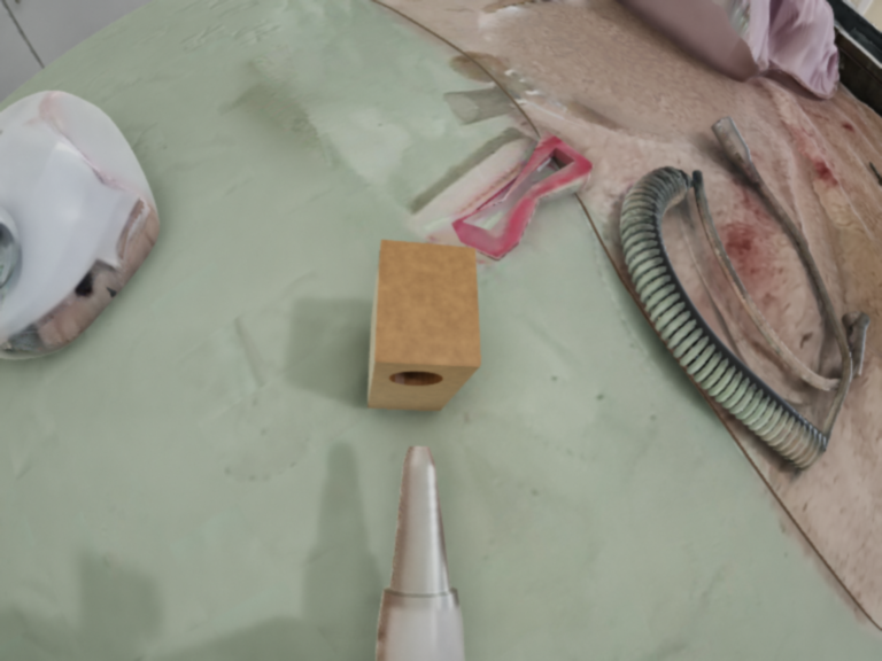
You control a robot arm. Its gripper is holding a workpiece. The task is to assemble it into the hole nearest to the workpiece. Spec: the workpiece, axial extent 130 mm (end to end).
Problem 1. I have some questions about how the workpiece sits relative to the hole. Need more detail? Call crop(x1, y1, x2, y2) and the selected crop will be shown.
crop(260, 290, 550, 580)
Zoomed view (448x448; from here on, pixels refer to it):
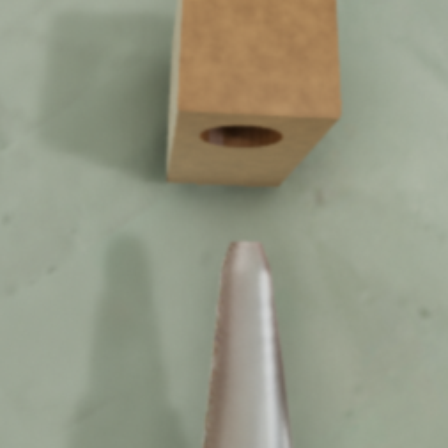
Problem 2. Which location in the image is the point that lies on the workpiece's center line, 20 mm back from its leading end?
(245, 369)
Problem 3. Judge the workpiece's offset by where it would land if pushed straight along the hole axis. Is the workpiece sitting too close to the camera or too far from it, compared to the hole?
Too far
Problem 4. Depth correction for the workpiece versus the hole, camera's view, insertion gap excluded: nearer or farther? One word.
nearer
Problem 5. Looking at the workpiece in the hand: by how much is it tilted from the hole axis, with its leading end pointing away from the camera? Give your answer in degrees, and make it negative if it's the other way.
-1
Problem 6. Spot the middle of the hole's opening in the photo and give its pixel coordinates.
(241, 137)
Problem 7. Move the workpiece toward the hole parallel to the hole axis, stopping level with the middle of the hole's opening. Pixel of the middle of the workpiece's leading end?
(245, 141)
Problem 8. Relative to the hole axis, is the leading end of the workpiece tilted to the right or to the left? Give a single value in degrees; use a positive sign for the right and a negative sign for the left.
0
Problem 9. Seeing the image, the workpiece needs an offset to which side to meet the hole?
The left
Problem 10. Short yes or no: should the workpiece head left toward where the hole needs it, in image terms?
Yes
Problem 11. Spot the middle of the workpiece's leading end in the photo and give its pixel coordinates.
(245, 242)
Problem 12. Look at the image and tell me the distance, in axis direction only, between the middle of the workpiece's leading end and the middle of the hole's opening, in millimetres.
16.6
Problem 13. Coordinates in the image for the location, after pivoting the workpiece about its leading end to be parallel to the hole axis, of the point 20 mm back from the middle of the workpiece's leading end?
(246, 369)
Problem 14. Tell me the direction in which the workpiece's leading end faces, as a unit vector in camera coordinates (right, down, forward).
[-0.01, -0.93, 0.37]
